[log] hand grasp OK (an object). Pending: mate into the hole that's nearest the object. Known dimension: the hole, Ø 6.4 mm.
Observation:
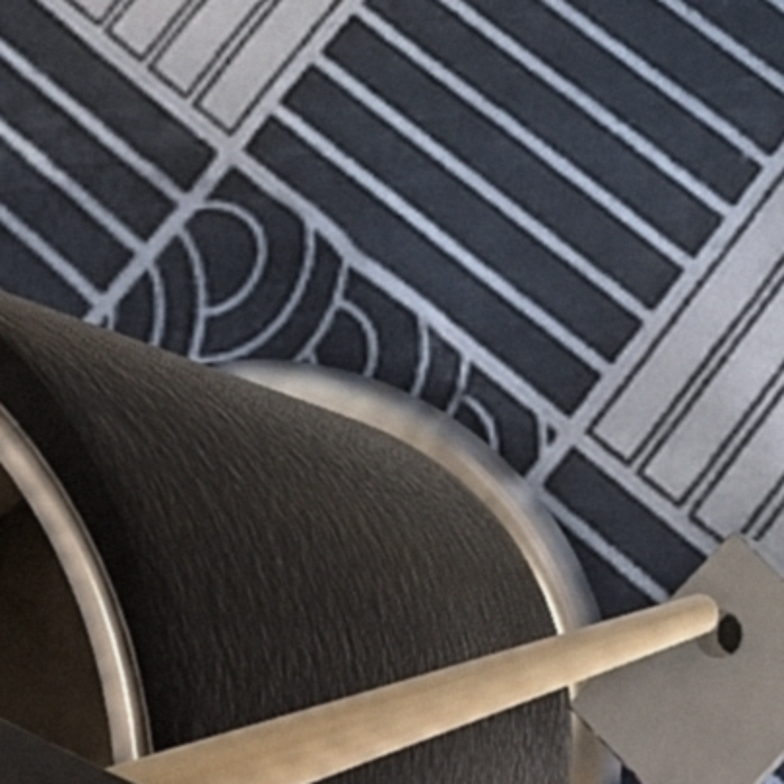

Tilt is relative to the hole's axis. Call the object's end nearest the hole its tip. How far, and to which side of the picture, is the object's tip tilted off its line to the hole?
6° to the right

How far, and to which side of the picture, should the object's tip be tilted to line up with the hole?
6° to the left

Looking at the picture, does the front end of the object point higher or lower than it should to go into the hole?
higher

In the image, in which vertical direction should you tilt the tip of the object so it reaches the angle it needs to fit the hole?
Down

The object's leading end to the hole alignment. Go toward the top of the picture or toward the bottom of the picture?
down

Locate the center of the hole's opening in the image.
[718, 634]

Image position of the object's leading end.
[700, 613]

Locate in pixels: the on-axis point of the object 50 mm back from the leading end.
[593, 649]

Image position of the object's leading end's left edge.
[681, 613]

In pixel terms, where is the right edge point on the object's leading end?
[719, 613]

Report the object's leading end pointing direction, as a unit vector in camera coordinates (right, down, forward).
[0.19, 0.12, 0.97]

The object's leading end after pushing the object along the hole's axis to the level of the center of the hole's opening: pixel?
[713, 614]

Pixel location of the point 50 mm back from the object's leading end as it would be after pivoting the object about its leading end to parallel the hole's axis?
[642, 610]
